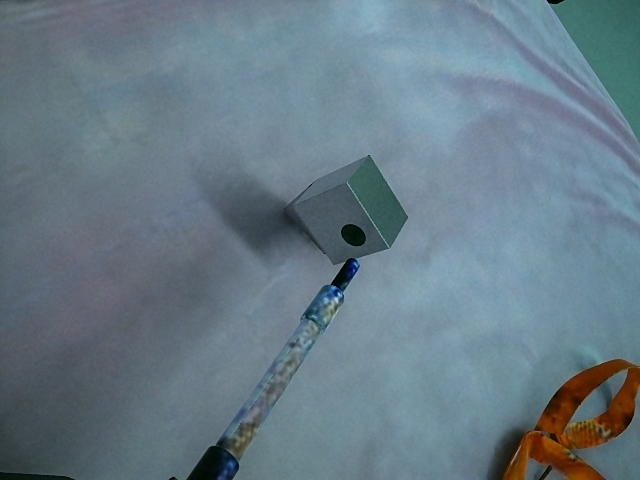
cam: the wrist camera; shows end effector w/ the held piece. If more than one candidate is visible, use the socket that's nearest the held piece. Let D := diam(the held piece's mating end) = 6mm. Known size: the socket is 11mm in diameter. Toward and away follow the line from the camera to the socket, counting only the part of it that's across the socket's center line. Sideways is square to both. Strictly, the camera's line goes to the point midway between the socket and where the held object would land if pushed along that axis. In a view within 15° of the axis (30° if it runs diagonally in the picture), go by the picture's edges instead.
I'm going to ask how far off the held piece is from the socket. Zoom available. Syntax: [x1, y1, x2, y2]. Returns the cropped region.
[260, 180, 400, 320]
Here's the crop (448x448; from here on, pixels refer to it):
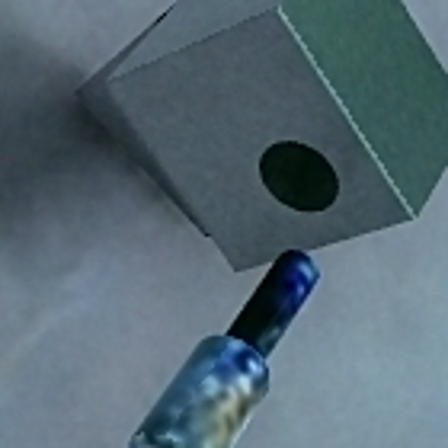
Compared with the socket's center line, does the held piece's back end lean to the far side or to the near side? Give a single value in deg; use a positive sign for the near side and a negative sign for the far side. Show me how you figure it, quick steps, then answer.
Leading end at [300, 264]
20 mm back along its center line: [232, 367]
If it were straight, that would be at [235, 365]
The difference has a component of 3.5 px to the far side
At about 5.45 px/mm, that's 3.5 / 5.45 = 0.6 mm
Its back end leans asin(0.6 / 20) = 2° that way, so its leading end points to the near side
Answer: -2
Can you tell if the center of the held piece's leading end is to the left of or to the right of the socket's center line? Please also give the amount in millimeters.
6.5 mm right
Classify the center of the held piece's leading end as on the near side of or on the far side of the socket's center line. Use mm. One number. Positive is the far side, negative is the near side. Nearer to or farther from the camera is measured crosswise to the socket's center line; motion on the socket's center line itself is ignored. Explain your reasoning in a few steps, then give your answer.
Leading end at [300, 264], socket at [298, 177]
Gap along the axis ≈ 7.8 mm
Pushed straight in, it lands at [324, 229]
Its miss has a component of 28.9 px to the far side
Scale that way ≈ 5.6 px/mm
Offset = 28.9 / 5.6 = 5.2 mm
Answer: 5.2
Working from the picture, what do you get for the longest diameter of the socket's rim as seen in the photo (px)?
86
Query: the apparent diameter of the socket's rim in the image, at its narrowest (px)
63
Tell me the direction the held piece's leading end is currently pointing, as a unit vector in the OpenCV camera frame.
[0.45, -0.58, 0.68]
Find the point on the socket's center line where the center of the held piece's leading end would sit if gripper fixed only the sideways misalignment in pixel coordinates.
[274, 212]
